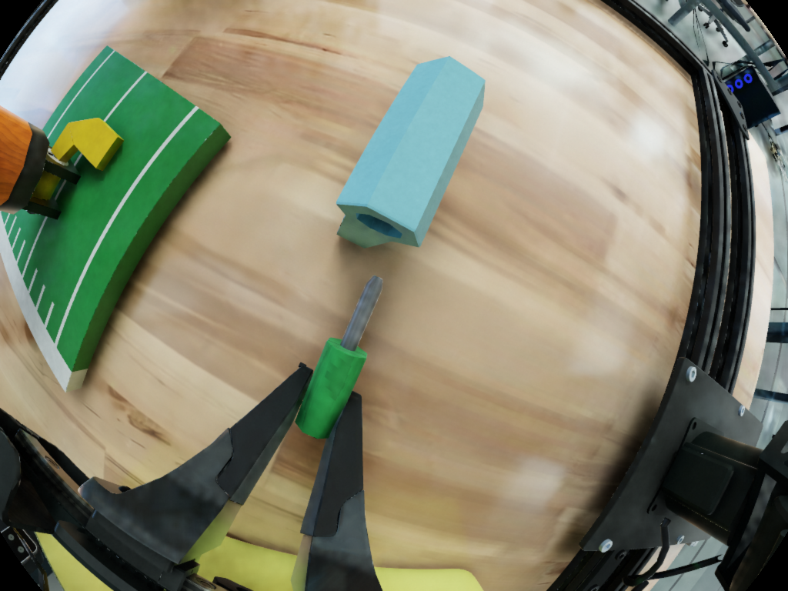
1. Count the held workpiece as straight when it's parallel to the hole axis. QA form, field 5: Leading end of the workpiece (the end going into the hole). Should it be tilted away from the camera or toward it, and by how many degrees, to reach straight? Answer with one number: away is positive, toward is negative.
7°
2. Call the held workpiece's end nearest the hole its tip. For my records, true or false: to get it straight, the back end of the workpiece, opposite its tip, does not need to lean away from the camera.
True
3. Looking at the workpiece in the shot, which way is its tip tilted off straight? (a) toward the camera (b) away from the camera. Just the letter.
a
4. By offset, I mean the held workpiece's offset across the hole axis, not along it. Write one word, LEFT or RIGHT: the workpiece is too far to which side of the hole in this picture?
RIGHT
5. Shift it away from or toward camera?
Toward
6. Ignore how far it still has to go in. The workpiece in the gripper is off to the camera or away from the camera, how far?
Away from the camera, 7.4 mm.
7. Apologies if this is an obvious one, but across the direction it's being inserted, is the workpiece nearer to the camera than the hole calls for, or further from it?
further
